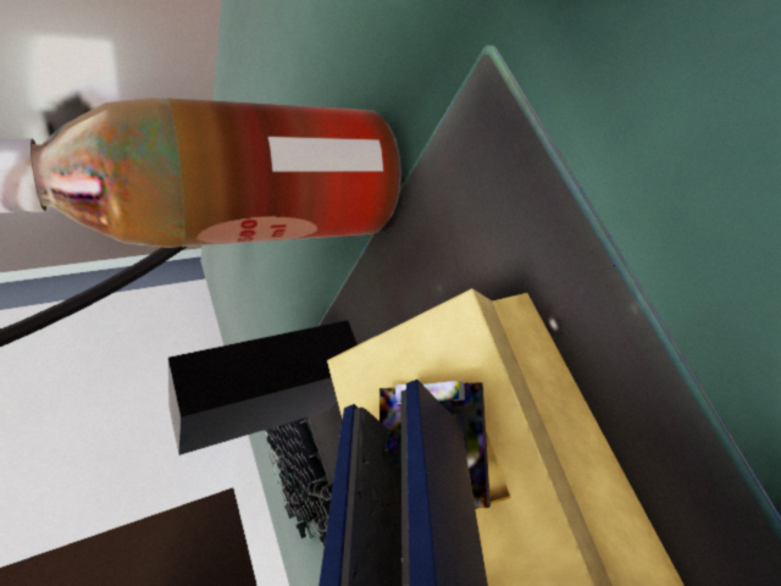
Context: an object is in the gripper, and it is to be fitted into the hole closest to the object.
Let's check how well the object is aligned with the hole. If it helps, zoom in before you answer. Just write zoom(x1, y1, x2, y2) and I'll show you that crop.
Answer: zoom(300, 286, 600, 586)
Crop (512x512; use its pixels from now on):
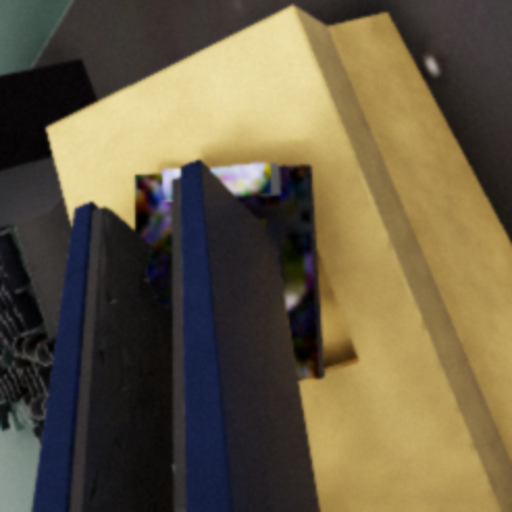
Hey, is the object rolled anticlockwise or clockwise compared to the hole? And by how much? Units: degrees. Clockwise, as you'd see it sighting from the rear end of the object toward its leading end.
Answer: Clockwise, 18.1 degrees
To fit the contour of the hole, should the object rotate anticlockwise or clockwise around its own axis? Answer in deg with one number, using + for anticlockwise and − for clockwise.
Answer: 18.1
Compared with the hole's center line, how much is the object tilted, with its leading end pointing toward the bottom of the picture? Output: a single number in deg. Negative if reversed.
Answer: 1.0
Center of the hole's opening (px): (234,289)
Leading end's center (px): (225,267)
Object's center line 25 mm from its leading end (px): (166,272)
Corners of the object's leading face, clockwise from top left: (141,175), (311,165), (324,377), (143,365)
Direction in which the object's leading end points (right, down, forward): [0.48, 0.23, 0.85]
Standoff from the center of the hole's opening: 4.1 mm
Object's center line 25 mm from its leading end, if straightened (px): (165,275)
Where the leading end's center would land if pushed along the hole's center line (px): (234,266)
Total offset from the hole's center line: 4.2 mm
